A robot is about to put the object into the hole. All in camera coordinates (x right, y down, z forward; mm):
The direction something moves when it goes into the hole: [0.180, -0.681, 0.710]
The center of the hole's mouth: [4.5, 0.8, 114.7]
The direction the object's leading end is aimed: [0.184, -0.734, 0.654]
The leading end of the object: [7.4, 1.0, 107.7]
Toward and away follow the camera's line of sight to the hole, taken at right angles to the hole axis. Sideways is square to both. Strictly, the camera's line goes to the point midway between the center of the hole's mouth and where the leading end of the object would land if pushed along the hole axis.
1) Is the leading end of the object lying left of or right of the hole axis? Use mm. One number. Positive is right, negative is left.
3.2
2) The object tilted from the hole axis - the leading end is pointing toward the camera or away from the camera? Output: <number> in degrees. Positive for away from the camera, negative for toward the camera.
-4
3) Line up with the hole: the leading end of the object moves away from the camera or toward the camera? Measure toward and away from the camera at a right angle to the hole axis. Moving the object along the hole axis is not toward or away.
away
